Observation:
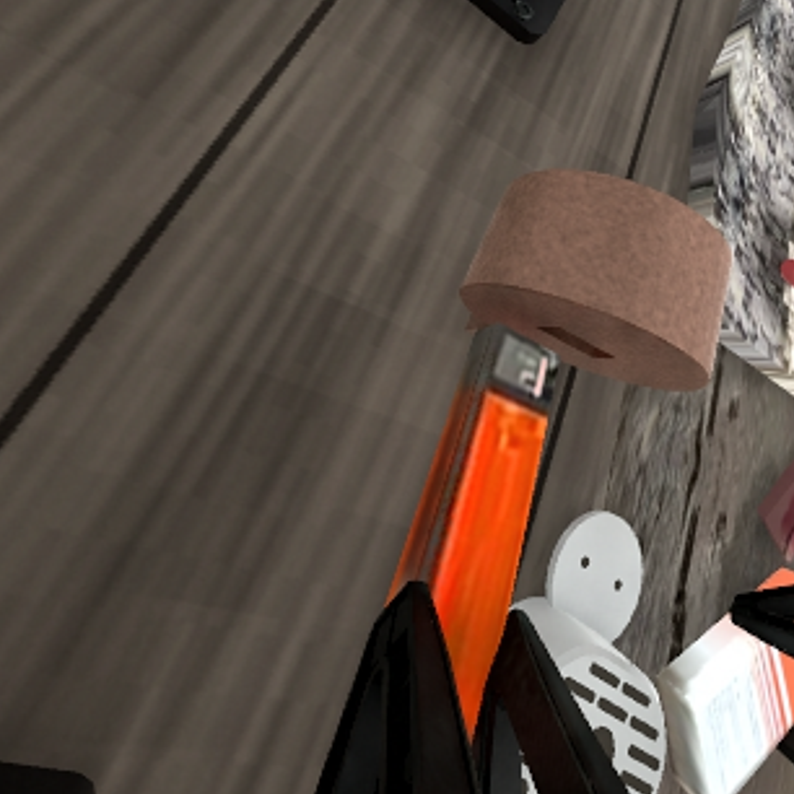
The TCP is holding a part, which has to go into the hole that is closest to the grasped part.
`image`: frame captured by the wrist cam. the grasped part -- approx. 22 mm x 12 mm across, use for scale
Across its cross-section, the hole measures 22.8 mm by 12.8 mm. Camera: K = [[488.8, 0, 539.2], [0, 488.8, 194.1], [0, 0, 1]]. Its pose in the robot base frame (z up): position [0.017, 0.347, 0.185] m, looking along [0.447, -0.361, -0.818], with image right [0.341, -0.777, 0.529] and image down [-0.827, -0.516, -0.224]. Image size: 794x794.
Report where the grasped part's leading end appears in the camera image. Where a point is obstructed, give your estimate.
x=518, y=343
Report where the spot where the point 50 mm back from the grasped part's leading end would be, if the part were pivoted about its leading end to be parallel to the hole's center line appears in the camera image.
x=442, y=546
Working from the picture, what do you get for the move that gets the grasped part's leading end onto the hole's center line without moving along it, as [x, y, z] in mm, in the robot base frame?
[0.0, -16.0, 4.2]
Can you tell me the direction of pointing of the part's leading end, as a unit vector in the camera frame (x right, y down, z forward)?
[0.22, -0.75, 0.63]
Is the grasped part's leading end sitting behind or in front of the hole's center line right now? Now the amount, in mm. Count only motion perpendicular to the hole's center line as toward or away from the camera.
Unclear from this view: somewhere between 13.0 mm in front and 1.0 mm behind. A closer look or another angle would help.
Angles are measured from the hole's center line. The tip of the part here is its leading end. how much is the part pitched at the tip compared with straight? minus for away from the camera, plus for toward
-12°
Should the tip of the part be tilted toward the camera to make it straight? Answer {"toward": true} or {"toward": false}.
{"toward": true}
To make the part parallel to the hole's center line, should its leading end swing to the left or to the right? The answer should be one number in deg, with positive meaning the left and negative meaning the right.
-6
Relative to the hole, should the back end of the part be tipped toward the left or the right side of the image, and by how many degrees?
Toward the left side, 6 degrees
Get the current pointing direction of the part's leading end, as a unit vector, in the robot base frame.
[0.97, -0.01, -0.23]
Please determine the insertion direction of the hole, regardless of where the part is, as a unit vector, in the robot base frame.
[1.00, 0.00, 0.00]
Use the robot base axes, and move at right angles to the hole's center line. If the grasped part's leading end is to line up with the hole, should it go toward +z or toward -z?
+z
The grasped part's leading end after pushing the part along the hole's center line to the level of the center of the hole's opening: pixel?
x=526, y=320
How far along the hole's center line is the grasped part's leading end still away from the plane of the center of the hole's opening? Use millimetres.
7.0 mm
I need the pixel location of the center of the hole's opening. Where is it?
x=576, y=343
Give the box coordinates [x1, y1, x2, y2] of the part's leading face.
[475, 321, 560, 362]
